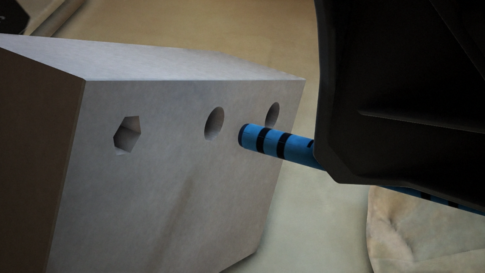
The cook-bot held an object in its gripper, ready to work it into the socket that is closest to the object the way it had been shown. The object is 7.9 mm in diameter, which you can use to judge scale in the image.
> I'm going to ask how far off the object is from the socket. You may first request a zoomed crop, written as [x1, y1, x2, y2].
[150, 30, 330, 210]
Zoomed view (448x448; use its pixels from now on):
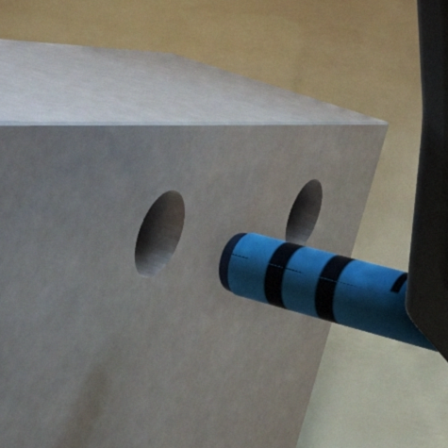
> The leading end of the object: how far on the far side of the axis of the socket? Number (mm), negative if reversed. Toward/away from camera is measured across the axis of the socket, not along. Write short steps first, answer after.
Leading end at x=233, y=261, socket at x=160, y=234
Gap along the axis ≈ 10.8 mm
Pushed straight in, it lands at x=159, y=233
Its miss has a component of 1.0 px toward the camera
Scale that way ≈ 3.54 px/mm
Offset = 1.0 / 3.54 = 0.3 mm
Answer: -0.3
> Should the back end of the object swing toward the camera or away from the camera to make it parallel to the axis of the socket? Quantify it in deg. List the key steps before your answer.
Leading end at x=233, y=261
20 mm back along its center line: x=376, y=299
If it were straight, that would be at x=379, y=315
The difference has a component of 6.7 px toward the camera
At about 2.66 px/mm, that's 6.7 / 2.66 = 2.5 mm
Its back end leans asin(2.5 / 20) = 7° that way, so its leading end points away from the camera
Answer: 7 degrees away
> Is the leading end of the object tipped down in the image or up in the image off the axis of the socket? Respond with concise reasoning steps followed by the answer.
Leading end at x=233, y=261
20 mm back along its center line: x=376, y=299
If it were straight, that would be at x=379, y=315
The difference has a component of 14.1 px up in the image
At about 8.56 px/mm, that's 14.1 / 8.56 = 1.6 mm
Its back end leans asin(1.6 / 20) = 5° that way, so its leading end points down in the image
Answer: Down
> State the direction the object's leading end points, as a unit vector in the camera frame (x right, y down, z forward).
[-0.83, -0.22, 0.51]
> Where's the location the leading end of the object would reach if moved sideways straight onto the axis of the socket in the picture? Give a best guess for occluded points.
x=234, y=261
